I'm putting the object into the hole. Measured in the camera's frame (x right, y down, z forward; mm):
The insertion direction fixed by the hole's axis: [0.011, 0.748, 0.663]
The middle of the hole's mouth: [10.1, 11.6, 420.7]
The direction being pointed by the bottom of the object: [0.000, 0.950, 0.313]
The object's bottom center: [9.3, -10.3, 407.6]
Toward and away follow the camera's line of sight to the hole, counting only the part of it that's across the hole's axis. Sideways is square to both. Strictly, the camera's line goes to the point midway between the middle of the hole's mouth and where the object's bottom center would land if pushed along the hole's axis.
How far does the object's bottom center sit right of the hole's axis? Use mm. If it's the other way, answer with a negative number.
-0.6

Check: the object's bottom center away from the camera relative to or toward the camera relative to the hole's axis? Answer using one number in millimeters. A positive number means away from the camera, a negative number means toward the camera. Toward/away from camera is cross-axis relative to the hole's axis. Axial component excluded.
4.7

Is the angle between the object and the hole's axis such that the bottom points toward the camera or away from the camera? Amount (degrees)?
Toward, 23°
